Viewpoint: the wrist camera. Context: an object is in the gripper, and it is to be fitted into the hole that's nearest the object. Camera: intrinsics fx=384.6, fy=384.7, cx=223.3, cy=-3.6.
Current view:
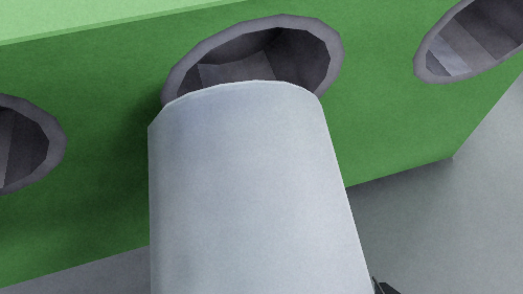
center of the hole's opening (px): (255, 84)
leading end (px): (233, 110)
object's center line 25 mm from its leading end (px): (254, 250)
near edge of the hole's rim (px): (240, 34)
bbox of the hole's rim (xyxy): [177, 28, 330, 129]
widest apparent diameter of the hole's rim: 161 px
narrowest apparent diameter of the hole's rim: 90 px
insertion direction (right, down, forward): [-0.25, -0.64, 0.72]
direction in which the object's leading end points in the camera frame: [-0.13, -0.82, 0.56]
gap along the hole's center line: 6.3 mm
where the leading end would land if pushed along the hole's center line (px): (226, 86)
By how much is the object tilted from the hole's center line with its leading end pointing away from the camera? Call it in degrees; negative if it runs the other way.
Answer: -12
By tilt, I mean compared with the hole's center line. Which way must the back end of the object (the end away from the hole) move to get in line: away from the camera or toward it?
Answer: Toward it
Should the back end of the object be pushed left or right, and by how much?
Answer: Right, 10°
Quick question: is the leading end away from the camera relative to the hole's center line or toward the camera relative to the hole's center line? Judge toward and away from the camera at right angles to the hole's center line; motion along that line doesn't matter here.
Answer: toward
